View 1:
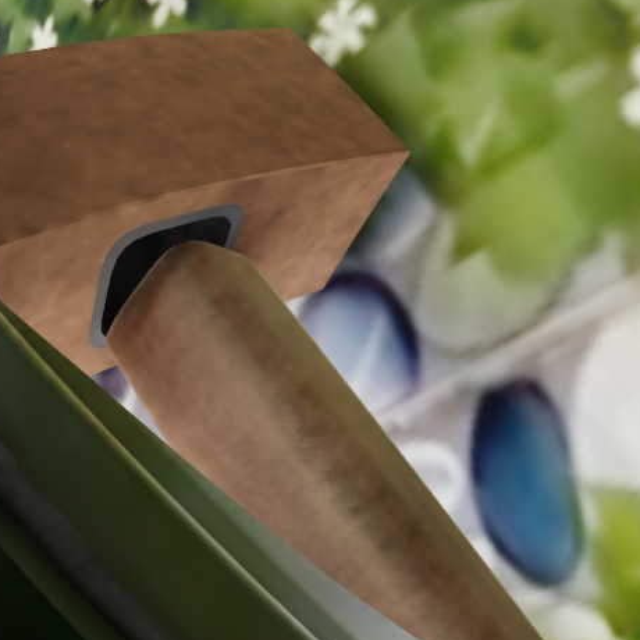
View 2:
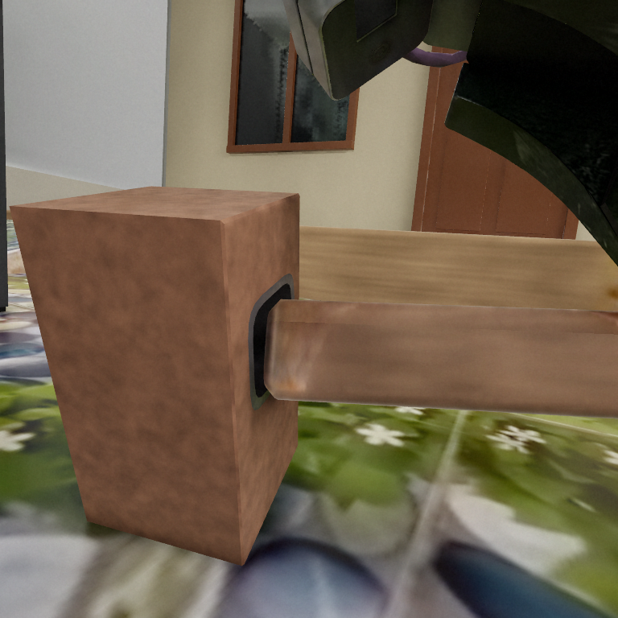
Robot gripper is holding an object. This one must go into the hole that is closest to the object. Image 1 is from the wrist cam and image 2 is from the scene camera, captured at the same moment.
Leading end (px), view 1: [172, 293]
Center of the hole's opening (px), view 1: [164, 278]
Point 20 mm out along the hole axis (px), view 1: [214, 352]
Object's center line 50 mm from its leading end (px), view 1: [306, 482]
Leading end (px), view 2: [276, 350]
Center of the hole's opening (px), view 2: [274, 337]
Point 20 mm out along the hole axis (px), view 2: [343, 347]
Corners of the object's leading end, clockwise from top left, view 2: [266, 300], [288, 316], [284, 391], [260, 394]
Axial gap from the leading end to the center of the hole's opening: 2 mm
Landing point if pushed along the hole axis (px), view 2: [270, 349]
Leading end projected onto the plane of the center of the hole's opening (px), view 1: [168, 287]
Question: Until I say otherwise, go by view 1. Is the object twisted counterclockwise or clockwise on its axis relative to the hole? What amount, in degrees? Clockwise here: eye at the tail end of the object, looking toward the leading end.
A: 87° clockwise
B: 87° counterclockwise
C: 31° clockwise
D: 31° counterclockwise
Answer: C
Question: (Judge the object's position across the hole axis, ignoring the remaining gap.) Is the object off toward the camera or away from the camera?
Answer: away from the camera
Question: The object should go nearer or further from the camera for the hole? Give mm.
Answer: Nearer, 4 mm.
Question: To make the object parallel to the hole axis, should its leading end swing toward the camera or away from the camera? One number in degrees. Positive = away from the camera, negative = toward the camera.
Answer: -7
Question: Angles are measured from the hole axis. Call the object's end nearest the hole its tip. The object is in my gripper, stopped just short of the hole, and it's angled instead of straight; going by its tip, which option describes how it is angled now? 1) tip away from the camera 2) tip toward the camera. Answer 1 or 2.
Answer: 1
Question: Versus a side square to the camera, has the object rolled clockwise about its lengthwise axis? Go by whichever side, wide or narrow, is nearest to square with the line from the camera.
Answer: No
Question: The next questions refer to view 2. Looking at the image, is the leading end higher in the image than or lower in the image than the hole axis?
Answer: Lower
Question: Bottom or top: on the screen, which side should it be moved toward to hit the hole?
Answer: top
